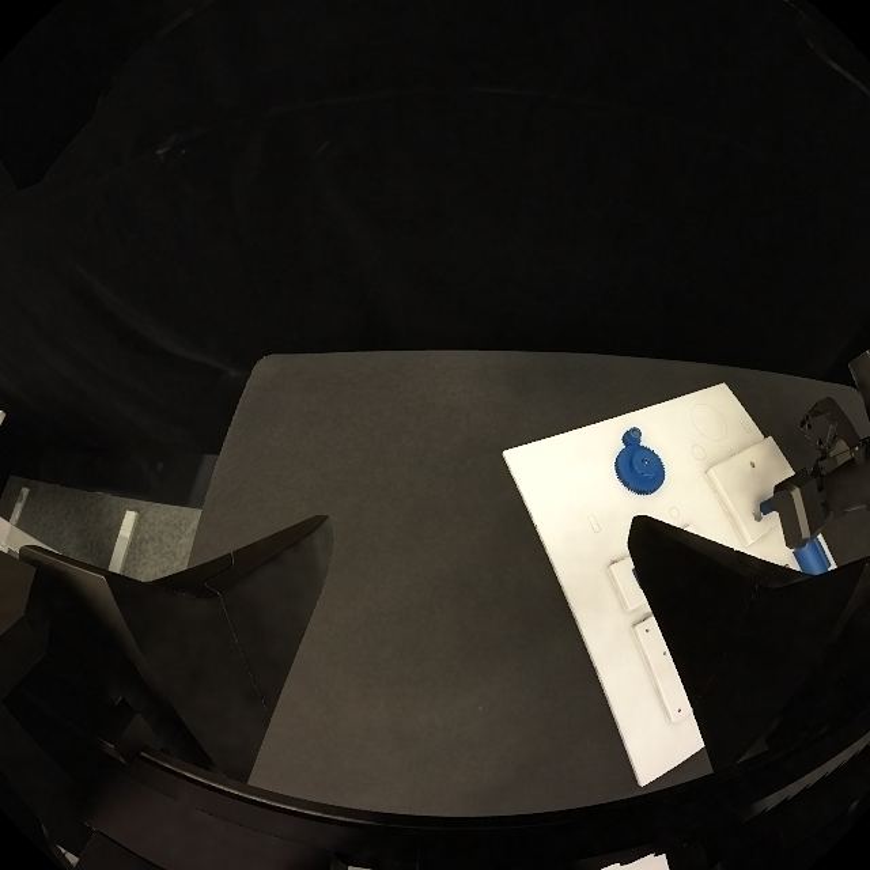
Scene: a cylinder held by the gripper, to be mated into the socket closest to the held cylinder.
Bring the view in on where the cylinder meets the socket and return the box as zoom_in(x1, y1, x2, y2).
zoom_in(670, 430, 810, 570)
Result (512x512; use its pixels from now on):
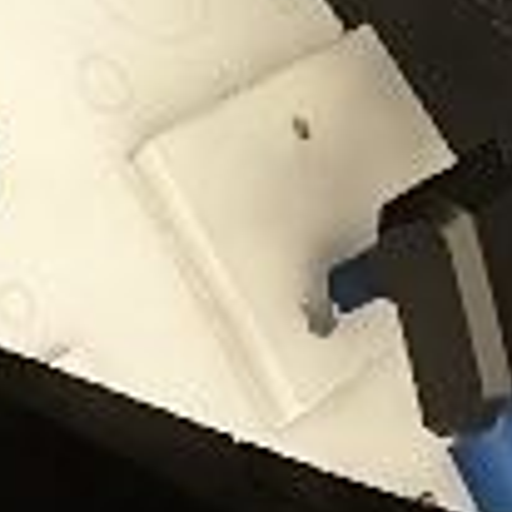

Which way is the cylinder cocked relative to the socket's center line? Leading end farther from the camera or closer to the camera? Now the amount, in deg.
Unclear from this view: probably between 19° closer and 14° farther. A closer look or another angle would help.

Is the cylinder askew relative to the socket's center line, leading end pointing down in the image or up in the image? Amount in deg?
Can't tell exactly from this view: somewhere between 35° up and 2° up. A closer look or another angle would help.

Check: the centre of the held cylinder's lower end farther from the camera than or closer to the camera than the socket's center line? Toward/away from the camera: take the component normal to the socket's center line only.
Farther
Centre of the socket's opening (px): [318, 313]
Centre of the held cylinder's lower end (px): [341, 290]
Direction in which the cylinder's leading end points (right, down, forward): [-0.04, 0.47, 0.88]
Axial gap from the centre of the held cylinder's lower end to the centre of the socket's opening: 4.7 mm
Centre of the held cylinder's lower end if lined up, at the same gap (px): [327, 307]
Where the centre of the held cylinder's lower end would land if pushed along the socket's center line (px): [332, 296]
